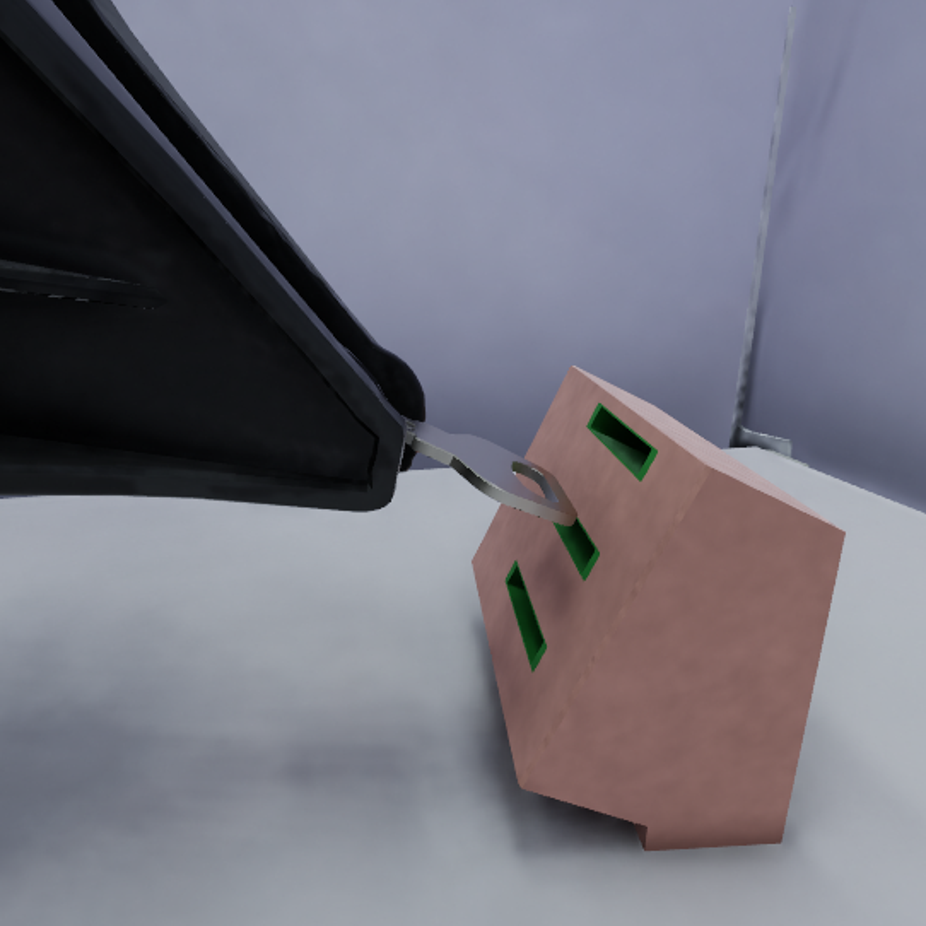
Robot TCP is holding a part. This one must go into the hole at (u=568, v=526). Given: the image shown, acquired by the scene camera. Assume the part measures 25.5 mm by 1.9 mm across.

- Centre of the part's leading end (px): x=564, y=499
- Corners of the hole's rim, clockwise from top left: x=557, y=488, x=595, y=549, x=581, y=573, x=546, y=508
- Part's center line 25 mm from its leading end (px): x=415, y=434
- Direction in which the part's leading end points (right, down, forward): [0.89, 0.37, 0.28]
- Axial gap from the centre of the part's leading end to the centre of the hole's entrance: 5.0 mm
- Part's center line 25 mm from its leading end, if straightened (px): x=415, y=434
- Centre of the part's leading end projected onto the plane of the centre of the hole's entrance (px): x=591, y=511

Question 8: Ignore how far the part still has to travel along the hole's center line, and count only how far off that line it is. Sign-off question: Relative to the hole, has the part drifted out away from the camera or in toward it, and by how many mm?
In toward the camera, 6.8 mm

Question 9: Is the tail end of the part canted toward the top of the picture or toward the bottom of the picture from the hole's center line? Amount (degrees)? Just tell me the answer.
0 degrees

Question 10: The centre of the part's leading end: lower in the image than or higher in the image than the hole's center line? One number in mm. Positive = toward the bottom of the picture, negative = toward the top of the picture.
-3.7

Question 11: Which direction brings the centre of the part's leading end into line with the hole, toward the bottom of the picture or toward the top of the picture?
Down

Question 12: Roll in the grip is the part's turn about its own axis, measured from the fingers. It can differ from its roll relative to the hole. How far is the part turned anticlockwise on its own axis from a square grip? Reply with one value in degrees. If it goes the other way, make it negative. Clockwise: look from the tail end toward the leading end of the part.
0
